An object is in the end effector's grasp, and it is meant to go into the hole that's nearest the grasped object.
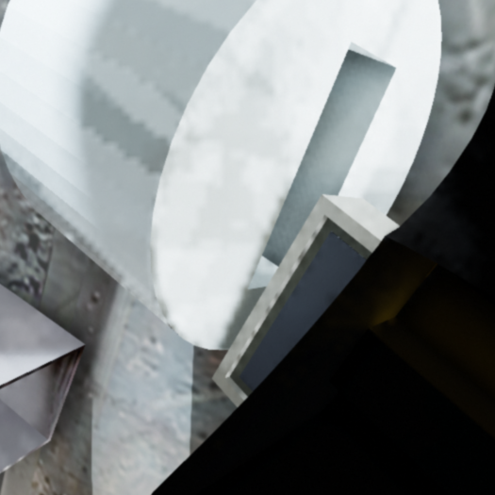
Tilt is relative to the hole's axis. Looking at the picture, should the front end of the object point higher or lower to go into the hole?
lower
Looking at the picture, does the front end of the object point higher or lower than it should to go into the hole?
higher
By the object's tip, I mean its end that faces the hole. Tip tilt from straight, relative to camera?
2° toward the camera.
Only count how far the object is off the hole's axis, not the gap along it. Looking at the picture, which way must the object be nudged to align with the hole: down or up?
Up
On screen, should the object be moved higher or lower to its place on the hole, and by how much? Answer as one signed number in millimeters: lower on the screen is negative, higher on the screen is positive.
+20 mm
